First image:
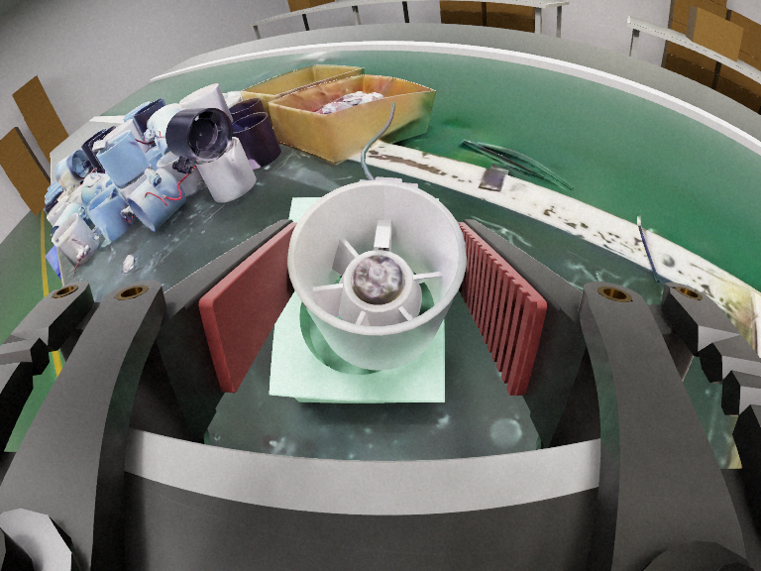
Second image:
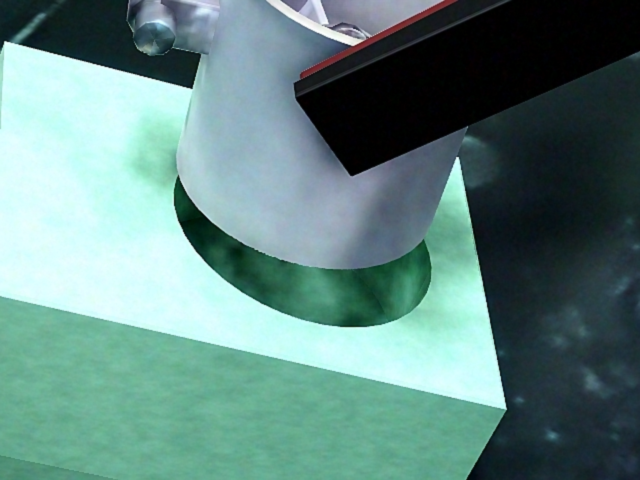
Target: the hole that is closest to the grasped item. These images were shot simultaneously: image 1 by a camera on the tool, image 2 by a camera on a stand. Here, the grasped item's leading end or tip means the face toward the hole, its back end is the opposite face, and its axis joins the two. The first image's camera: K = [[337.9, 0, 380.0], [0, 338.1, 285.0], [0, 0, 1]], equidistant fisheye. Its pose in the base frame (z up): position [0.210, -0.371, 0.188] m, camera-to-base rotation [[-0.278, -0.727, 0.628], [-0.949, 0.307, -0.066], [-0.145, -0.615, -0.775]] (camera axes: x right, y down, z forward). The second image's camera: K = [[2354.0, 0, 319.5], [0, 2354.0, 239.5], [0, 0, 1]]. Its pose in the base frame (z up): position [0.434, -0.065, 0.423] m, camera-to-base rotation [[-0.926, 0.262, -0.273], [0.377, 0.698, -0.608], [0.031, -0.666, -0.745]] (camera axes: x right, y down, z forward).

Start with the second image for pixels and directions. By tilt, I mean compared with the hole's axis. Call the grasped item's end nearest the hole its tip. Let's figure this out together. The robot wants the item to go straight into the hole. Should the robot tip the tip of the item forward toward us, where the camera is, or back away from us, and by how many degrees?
Forward toward us, 2 degrees.

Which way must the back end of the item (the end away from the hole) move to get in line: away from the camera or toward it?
Away from the camera

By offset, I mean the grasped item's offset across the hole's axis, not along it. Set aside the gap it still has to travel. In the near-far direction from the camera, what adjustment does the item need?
Move it nearer the camera.

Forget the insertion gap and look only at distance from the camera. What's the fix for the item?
Move it toward the camera.

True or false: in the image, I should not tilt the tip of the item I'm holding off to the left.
False

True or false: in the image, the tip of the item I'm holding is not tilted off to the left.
True
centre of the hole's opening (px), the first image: (358, 313)
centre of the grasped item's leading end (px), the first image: (379, 310)
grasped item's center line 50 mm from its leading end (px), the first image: (376, 254)
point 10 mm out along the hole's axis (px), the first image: (356, 308)
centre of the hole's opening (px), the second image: (304, 230)
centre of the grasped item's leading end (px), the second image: (305, 182)
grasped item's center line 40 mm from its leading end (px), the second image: (353, 29)
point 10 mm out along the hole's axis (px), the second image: (321, 194)
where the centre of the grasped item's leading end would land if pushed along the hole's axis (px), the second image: (297, 199)
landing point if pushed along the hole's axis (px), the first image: (379, 312)

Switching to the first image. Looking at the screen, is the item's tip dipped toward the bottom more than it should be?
Yes

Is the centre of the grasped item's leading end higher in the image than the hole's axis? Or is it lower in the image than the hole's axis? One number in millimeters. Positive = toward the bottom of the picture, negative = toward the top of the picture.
-0.5

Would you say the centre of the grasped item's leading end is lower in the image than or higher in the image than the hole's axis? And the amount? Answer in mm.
higher, 0.5 mm
